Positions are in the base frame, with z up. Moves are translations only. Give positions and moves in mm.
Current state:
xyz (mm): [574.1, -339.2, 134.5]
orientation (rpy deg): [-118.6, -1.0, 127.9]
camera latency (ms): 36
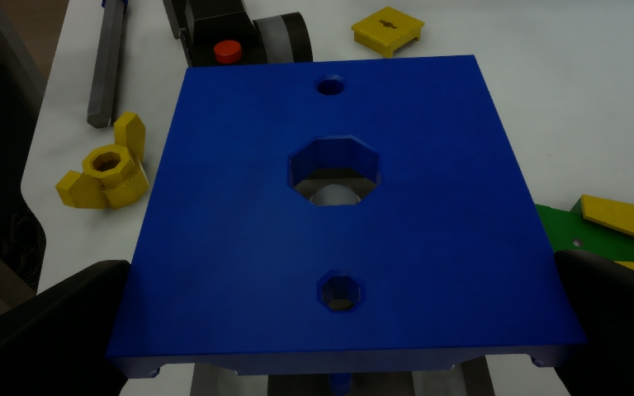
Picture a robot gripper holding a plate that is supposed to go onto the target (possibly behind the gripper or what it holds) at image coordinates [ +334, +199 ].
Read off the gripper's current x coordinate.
574.1
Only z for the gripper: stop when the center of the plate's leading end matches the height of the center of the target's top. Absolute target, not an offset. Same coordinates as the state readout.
[574.1, -339.2, 132.3]
